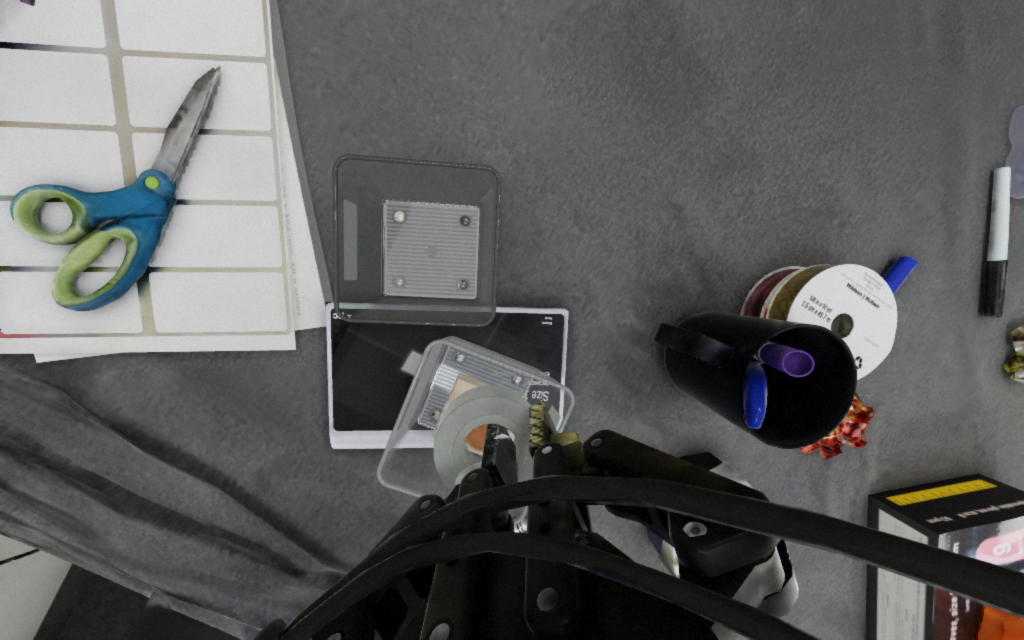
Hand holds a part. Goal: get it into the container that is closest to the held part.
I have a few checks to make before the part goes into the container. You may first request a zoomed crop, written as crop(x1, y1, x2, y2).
crop(300, 110, 770, 580)
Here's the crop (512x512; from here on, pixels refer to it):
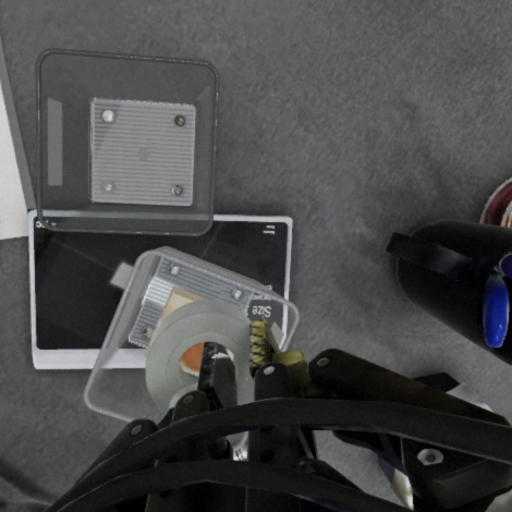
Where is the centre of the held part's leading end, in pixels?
(206, 353)
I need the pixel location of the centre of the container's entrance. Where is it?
(193, 356)
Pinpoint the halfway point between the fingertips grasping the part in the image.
(243, 348)
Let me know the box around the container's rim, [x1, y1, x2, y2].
[82, 249, 300, 453]
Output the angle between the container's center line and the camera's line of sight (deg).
25°
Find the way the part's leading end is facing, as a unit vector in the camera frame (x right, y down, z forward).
[-0.09, -0.10, 0.99]
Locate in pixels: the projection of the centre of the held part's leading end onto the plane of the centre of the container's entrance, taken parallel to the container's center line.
(204, 328)
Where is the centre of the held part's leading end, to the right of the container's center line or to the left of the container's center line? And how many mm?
Right, 6.9 mm
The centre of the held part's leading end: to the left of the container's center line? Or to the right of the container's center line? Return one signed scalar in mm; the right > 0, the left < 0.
6.9
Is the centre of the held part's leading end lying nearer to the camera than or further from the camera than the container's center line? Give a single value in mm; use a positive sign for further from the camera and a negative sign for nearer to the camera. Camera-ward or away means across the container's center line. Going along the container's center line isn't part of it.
-16.3
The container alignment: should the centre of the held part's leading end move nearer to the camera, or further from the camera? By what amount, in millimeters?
Further, 16.3 mm
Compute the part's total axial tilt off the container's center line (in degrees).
2°
